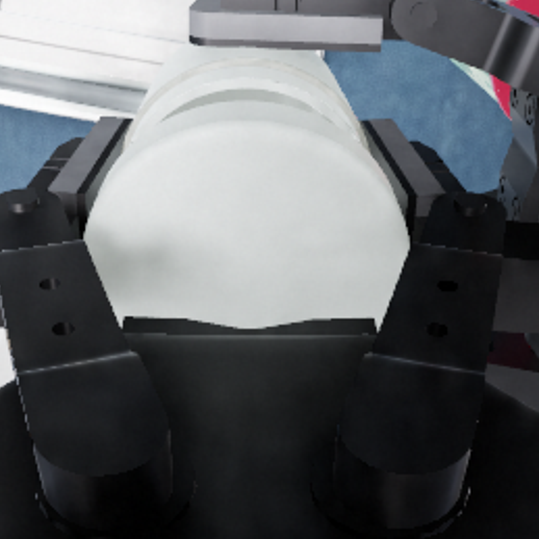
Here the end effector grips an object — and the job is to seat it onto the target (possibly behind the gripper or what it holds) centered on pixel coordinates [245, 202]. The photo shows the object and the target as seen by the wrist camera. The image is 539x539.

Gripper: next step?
Tilt the object's rear end 3° toward the viewer, pivoting on its leading end. Shift the object 5.7 mm toward the viewer. Then guide it straight on.
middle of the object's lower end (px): (246, 245)
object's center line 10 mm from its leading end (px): (246, 276)
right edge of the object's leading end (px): (400, 242)
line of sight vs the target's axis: 24°
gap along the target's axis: 5.4 mm
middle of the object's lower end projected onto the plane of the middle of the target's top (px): (246, 231)
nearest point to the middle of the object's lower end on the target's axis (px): (245, 215)
